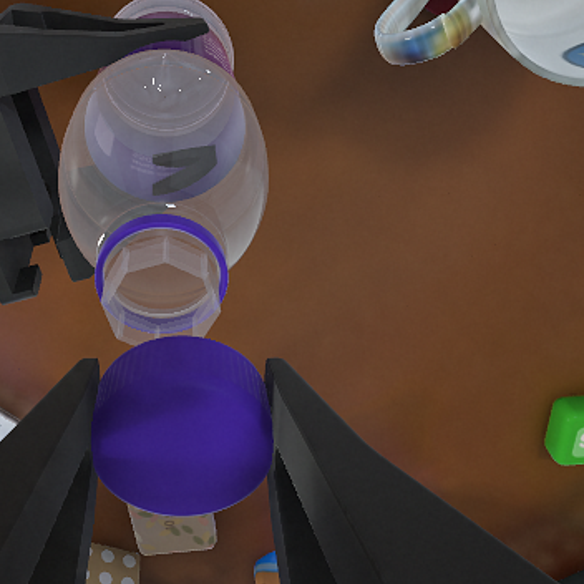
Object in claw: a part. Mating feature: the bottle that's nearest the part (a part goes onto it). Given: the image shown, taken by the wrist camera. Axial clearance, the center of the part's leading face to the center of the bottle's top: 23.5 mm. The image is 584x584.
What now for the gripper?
Move the part 3.9 mm left and 2.8 mm to the near side. Then guide it straight on.

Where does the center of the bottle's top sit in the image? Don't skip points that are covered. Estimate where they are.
(161, 308)

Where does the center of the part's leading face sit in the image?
(181, 403)

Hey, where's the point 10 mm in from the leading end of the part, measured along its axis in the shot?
(182, 449)

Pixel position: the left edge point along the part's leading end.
(96, 402)

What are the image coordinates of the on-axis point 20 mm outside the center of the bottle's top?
(159, 376)

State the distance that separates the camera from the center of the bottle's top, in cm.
13.3 cm

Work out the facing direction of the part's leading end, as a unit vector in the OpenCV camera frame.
[0.00, -0.42, 0.91]

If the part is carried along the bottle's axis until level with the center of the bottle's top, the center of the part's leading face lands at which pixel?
(180, 319)
